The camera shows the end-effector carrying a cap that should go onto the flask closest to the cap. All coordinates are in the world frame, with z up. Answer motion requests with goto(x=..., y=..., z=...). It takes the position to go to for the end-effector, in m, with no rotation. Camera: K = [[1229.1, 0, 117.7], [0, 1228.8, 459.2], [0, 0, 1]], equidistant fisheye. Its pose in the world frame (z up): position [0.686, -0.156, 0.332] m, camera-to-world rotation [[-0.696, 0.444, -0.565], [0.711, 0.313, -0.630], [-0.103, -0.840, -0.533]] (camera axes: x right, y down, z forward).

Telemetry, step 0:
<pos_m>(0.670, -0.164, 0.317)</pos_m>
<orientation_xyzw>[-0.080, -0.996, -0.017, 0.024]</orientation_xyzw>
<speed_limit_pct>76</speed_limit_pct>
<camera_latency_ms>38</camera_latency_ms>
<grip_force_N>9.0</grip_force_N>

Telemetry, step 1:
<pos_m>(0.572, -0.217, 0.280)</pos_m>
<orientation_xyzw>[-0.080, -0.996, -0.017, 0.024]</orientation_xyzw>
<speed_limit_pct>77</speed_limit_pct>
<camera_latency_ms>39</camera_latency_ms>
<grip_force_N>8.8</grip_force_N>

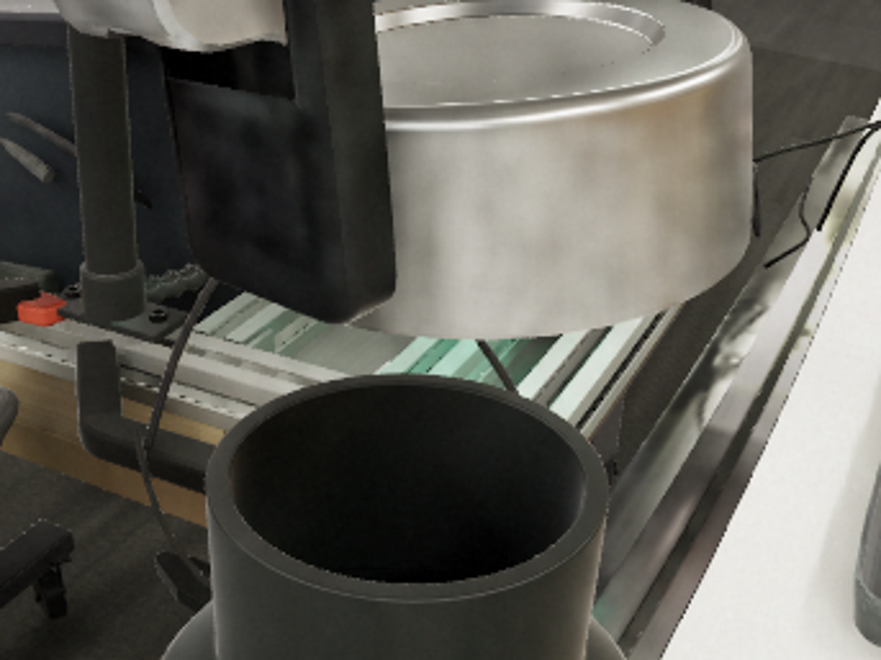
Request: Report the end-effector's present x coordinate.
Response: 0.572 m
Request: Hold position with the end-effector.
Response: goto(x=0.572, y=-0.217, z=0.280)
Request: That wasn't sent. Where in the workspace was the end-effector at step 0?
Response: (0.670, -0.164, 0.317)
